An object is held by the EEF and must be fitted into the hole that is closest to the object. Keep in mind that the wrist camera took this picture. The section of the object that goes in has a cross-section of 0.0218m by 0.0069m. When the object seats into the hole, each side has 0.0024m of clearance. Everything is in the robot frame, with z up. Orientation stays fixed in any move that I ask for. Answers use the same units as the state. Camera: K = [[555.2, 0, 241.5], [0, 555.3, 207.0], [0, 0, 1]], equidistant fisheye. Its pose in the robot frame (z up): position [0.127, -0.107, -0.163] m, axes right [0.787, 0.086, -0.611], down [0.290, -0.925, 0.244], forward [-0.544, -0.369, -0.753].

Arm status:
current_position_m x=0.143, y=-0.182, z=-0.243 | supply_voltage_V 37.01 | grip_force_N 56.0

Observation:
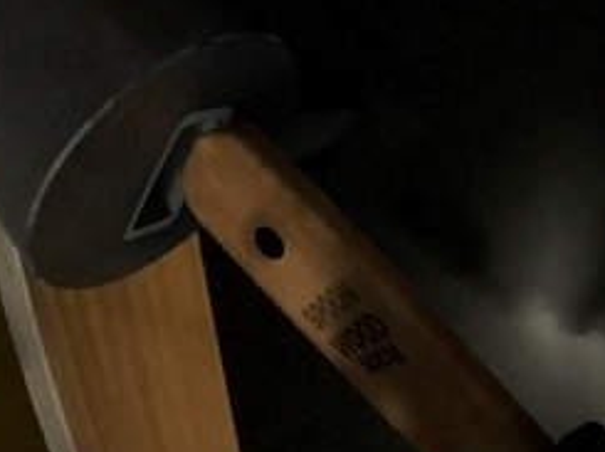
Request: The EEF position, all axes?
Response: x=0.143, y=-0.182, z=-0.243
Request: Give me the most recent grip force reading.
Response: 56.0 N
